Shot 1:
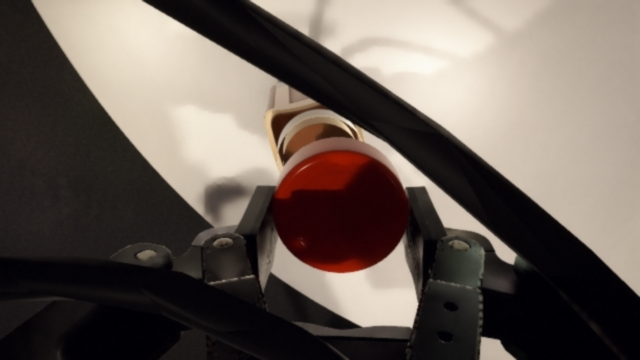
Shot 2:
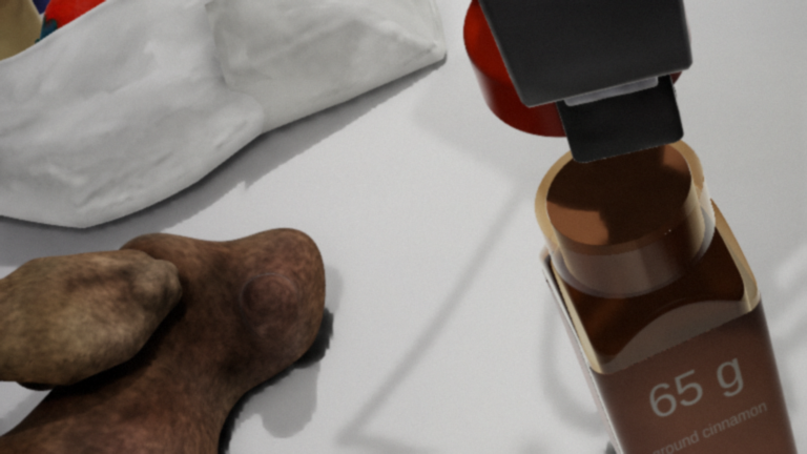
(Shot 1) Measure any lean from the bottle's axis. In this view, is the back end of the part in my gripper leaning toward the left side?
Yes
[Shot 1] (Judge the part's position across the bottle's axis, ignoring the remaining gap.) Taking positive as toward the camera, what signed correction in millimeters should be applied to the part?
+2.0 mm
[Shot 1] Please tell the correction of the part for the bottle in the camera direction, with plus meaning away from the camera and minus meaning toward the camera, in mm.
-2.0 mm
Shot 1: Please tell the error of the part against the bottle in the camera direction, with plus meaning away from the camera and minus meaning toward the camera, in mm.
+2.0 mm
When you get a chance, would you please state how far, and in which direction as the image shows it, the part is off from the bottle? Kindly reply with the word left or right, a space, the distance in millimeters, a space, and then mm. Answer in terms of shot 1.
right 3.0 mm
